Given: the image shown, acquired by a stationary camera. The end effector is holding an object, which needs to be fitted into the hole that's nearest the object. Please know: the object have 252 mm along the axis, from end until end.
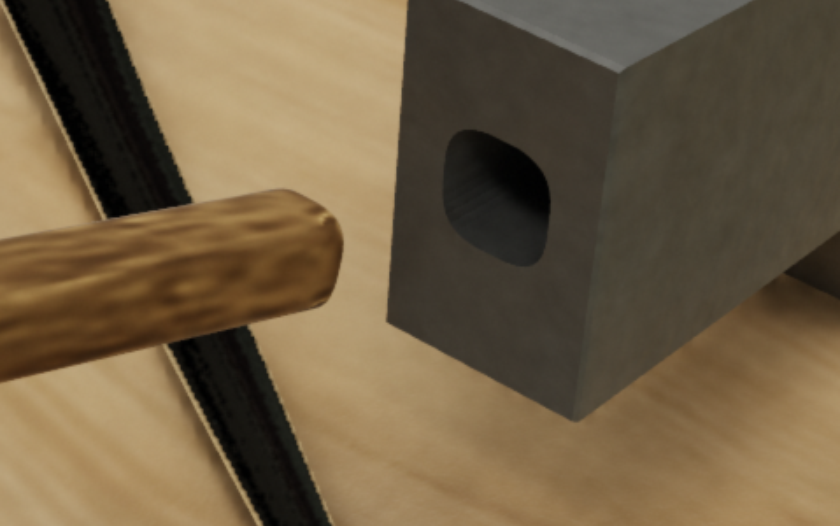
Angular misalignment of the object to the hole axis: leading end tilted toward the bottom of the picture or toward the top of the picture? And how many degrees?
Down, 10.9°

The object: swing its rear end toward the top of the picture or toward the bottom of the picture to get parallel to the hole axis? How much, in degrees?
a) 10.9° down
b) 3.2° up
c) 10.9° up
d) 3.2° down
a

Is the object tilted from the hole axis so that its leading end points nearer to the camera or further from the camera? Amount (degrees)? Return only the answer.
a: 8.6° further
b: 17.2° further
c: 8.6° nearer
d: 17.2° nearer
a

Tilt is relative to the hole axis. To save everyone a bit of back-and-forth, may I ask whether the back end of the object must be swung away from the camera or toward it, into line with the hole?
Away

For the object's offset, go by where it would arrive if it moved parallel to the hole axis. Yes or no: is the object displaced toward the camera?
No

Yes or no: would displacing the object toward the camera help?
Yes

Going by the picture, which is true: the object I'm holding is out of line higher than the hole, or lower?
higher
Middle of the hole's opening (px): (495, 198)
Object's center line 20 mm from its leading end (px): (64, 299)
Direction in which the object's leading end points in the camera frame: [0.49, -0.20, 0.85]
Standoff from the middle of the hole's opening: 14 mm
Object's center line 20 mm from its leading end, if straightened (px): (67, 373)
